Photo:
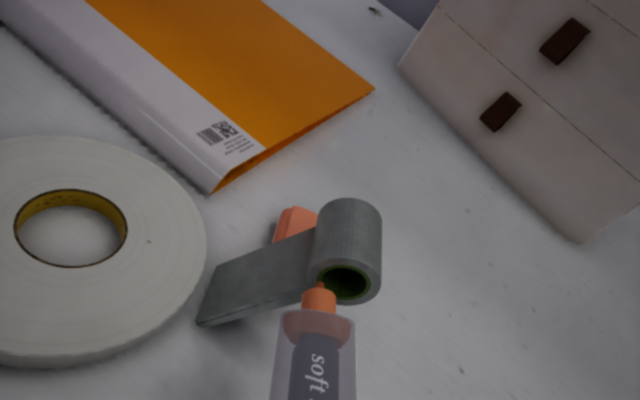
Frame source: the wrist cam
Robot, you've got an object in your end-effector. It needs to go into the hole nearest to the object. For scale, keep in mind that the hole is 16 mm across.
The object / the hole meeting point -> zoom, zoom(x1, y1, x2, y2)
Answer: zoom(240, 240, 400, 400)
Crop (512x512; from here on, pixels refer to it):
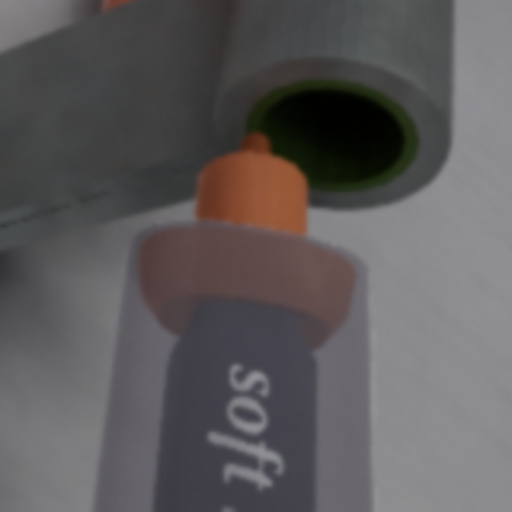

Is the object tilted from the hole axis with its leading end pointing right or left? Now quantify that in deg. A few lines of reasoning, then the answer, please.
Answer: Leading end at [256, 135]
30 mm back along its center line: [242, 388]
If it were straight, that would be at [218, 384]
The difference has a component of 23.6 px right
At about 10.6 px/mm, that's 23.6 / 10.6 = 2.2 mm
Its tail end leans asin(2.2 / 30) = 4° that way, so its leading end points left
Answer: 4 degrees left

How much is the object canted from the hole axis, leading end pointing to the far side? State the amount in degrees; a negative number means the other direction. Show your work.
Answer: Leading end at [256, 135]
30 mm back along its center line: [242, 388]
If it were straight, that would be at [218, 384]
The difference has a component of 1.7 px to the far side
At about 5.55 px/mm, that's 1.7 / 5.55 = 0.3 mm
Its tail end leans asin(0.3 / 30) = 1° that way, so its leading end points to the near side
Answer: -1

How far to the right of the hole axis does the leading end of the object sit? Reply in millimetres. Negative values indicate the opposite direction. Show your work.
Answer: Leading end at [256, 135], hole at [331, 137]
Gap along the axis ≈ 0.7 mm
Pushed straight in, it lands at [256, 131]
Its miss has a component of 75.0 px left
Scale that way ≈ 9.05 px/mm
Offset = 75.0 / 9.05 = 8.3 mm
Answer: -8.3
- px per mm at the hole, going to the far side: 5.8
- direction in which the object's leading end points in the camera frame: [0.04, -0.65, 0.76]
